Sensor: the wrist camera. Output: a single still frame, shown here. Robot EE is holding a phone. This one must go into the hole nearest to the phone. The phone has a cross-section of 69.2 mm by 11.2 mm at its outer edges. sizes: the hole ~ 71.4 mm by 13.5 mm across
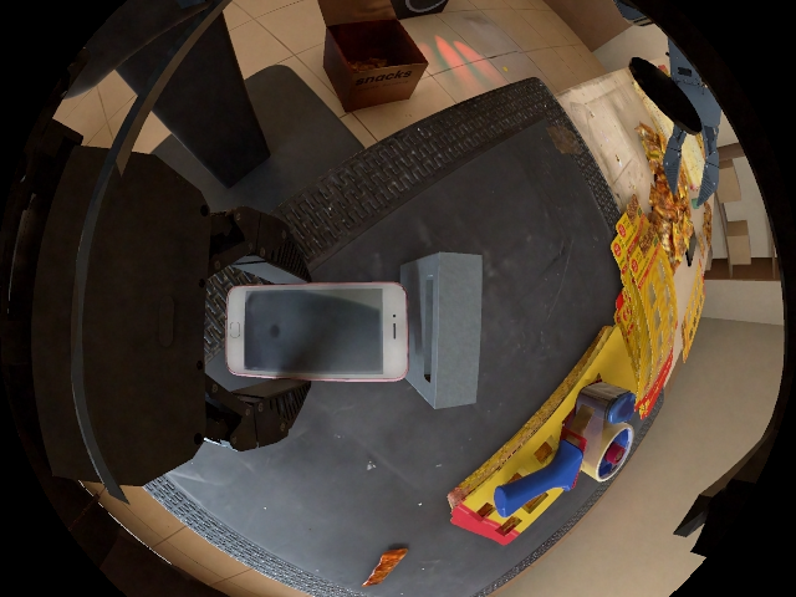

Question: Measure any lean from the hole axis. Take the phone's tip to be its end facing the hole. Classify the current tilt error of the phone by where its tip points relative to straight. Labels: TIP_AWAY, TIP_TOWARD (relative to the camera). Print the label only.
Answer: TIP_TOWARD
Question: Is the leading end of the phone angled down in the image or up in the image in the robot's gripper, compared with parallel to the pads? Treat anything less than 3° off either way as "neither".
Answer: neither
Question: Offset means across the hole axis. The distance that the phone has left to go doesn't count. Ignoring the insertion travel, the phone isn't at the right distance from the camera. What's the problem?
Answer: It's too far from the camera.
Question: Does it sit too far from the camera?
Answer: Yes.
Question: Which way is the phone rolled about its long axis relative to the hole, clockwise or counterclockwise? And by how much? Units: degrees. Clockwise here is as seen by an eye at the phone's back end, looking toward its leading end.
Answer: 10° counterclockwise
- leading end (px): (408, 331)
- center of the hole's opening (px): (428, 329)
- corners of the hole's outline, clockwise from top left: (426, 275), (433, 274), (430, 383), (423, 377)
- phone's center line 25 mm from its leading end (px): (373, 331)
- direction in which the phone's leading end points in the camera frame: [1.00, -0.01, 0.05]
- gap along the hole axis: 9 mm
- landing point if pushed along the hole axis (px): (421, 330)
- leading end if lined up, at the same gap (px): (415, 329)
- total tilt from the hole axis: 12°
